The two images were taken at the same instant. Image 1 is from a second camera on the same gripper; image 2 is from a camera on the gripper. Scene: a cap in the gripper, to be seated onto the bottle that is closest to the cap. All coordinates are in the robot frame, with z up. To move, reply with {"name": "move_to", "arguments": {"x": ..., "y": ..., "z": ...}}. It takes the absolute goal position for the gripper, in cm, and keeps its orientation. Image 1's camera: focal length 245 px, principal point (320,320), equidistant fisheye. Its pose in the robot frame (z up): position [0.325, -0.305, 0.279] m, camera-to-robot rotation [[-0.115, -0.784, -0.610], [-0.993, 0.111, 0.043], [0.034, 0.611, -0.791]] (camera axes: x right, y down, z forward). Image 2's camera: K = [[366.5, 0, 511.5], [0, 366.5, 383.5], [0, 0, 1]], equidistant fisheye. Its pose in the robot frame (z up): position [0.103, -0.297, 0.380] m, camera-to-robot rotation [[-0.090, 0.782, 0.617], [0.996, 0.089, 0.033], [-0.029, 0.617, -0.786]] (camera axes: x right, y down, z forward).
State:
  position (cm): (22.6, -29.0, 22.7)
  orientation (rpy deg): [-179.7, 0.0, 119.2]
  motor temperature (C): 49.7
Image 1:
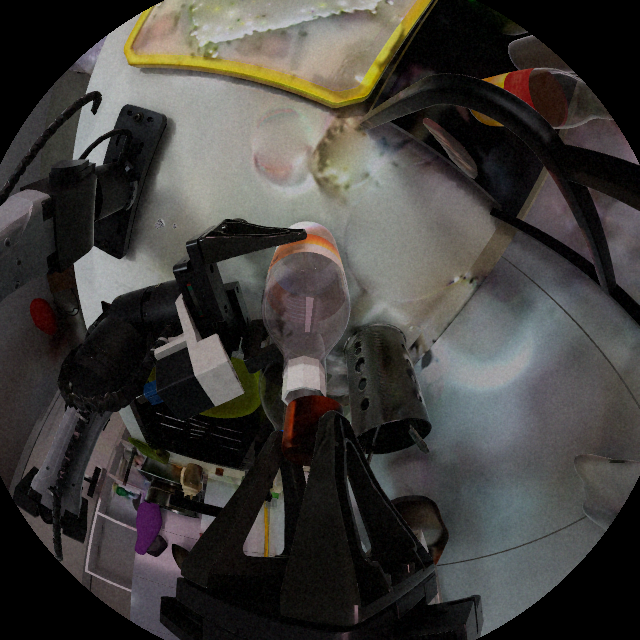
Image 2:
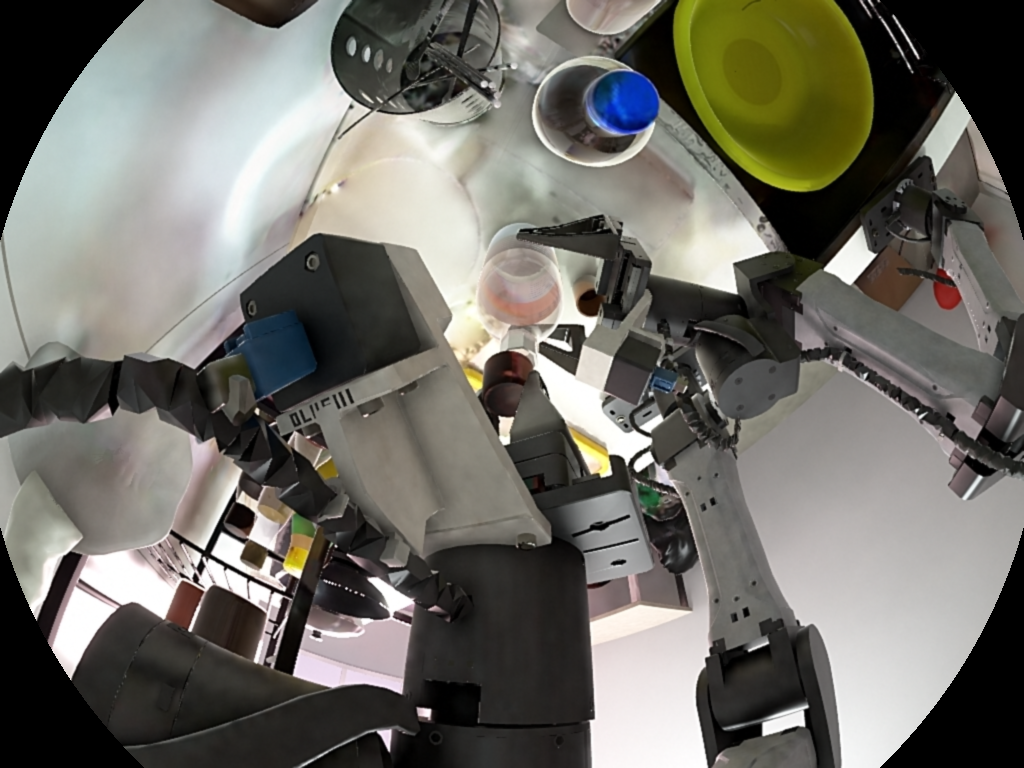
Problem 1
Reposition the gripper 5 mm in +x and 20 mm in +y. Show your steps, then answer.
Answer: Now at (22.6, -29.0, 22.7)
Move by (0.5, 2.0, 0.0)
x: 22.6 + 0.5 = 23.1
y: -29.0 + 2.0 = -27.0
z: 22.7 + 0.0 = 22.7
Answer: {"name": "move_to", "arguments": {"x": 23.1, "y": -27.0, "z": 22.7}}
